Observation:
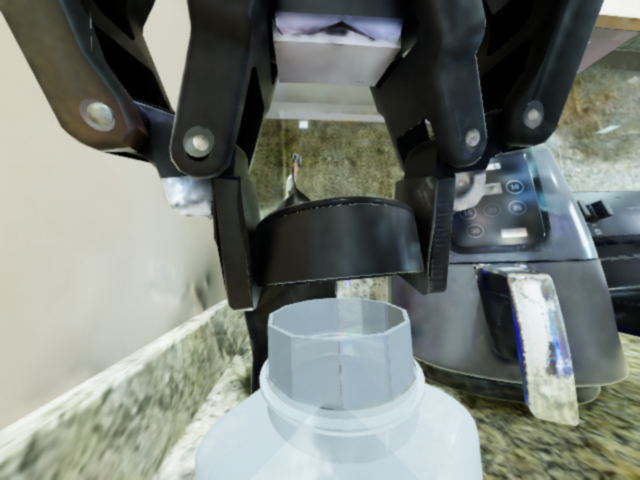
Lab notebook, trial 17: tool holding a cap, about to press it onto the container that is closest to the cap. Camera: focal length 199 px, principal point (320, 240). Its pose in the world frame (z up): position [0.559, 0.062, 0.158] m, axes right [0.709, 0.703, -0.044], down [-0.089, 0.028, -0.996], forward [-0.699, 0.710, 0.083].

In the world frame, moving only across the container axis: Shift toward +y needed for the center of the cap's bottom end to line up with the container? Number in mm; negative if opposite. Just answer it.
2
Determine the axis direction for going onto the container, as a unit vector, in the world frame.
[0.00, 0.00, -1.00]
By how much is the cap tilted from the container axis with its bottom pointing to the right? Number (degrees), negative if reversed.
3.0
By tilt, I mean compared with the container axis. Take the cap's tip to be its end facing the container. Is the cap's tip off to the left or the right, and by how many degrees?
The right, 3.0°
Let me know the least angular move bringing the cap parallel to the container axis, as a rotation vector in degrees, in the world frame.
[4, 7, 0]
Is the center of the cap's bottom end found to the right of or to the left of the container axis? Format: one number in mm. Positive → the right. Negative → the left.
1
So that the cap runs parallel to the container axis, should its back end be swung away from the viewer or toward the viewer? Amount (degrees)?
7.8 degrees toward
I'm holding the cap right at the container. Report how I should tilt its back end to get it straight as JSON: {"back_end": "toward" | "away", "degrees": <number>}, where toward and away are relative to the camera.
{"back_end": "toward", "degrees": 7.8}
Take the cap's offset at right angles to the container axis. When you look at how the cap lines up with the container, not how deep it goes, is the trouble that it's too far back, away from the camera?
No
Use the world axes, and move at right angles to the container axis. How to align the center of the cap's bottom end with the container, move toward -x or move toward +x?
-x
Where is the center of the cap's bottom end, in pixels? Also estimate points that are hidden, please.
(337, 280)
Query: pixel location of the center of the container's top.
(336, 311)
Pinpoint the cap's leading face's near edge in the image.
(337, 277)
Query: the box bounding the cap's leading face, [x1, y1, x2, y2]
[256, 271, 424, 286]
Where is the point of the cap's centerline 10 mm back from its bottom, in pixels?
(334, 252)
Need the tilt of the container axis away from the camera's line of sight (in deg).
74.7
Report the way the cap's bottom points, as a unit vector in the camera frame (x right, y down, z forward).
[0.08, 0.97, -0.22]
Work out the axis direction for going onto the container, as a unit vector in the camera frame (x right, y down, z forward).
[0.04, 1.00, -0.08]
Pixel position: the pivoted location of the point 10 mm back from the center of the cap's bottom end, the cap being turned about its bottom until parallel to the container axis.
(336, 251)
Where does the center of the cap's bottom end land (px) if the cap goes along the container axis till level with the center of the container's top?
(339, 314)
